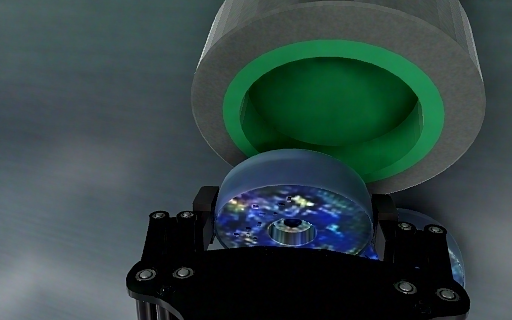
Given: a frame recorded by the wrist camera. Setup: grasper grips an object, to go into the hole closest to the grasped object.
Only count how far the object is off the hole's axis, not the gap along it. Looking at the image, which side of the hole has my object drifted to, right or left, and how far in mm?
Left, 10.8 mm
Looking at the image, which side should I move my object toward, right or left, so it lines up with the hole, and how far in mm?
Right, 10.8 mm
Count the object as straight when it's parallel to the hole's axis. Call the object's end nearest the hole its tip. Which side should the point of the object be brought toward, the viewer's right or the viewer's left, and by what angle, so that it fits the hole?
The viewer's right, 4.7°
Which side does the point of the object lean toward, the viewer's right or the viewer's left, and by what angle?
The viewer's left, 4.7°
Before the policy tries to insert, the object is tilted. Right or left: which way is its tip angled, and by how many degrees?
Left, 4.7 degrees
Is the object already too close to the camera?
No
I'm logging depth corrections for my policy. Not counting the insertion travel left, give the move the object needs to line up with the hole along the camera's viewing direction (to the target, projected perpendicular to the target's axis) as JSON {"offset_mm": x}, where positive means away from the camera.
{"offset_mm": -36.7}
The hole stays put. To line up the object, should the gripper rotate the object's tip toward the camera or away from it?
Rotate the tip 7.2° toward the camera.
